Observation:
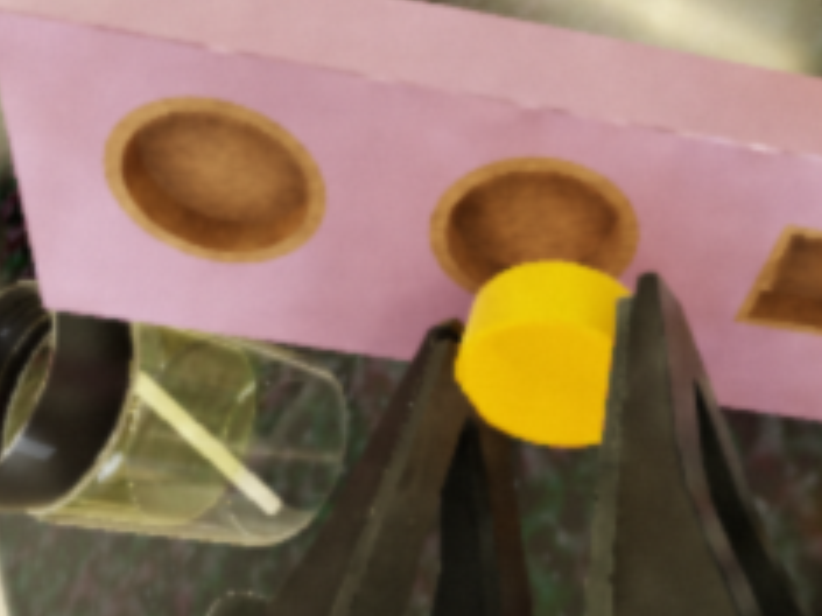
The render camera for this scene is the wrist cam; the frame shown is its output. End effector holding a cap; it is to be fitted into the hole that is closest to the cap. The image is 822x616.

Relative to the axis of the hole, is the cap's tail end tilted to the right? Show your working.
Leading end at [560, 323]
10 mm back along its center line: [552, 372]
If it were straight, that would be at [562, 374]
The difference has a component of 9.2 px to the left
At about 6.62 px/mm, that's 9.2 / 6.62 = 1.4 mm
Its tail end leans asin(1.4 / 10) = 8° that way, so its leading end points to the right
So: no

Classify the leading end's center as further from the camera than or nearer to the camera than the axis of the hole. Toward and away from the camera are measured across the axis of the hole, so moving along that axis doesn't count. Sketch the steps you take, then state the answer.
Leading end at [560, 323], hole at [533, 238]
Gap along the axis ≈ 16.6 mm
Pushed straight in, it lands at [559, 249]
Its miss has a component of 11.5 px further from the camera
Scale that way ≈ 4.12 px/mm
Offset = 11.5 / 4.12 = 2.8 mm
So: further

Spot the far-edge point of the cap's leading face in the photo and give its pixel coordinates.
[560, 381]

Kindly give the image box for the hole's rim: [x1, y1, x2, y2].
[445, 170, 622, 298]

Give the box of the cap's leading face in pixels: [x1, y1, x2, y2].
[473, 257, 650, 382]

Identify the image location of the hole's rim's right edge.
[622, 238]

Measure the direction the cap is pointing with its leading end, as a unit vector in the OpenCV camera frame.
[0.16, -0.59, 0.79]

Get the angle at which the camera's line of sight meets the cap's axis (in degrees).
48°

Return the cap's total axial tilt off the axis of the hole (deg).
8°
